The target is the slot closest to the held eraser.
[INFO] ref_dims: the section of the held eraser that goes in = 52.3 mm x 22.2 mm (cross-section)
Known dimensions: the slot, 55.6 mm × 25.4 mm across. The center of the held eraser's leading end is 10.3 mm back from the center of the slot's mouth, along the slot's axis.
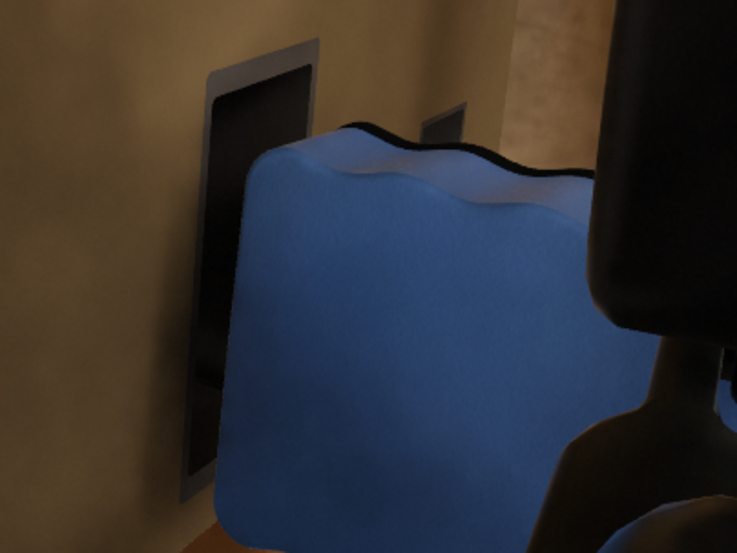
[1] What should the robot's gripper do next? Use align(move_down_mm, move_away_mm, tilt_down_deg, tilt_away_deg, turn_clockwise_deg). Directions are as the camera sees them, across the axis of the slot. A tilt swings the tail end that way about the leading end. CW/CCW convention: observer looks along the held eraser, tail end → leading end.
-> align(-5.8, 10.6, 1, -1, -5)
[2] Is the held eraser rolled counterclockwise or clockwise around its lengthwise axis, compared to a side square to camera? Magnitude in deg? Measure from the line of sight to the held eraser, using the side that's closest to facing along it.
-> 23° counterclockwise
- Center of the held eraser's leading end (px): (268, 318)
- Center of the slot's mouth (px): (251, 268)
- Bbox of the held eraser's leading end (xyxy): [203, 128, 328, 521]
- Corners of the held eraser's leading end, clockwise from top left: (242, 152), (328, 128), (290, 458), (203, 521)
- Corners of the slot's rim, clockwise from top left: (212, 94), (312, 62), (282, 409), (187, 481)
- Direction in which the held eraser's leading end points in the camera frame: [-0.90, -0.19, 0.39]
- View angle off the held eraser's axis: 64°
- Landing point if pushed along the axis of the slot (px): (202, 298)
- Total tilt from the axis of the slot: 1°
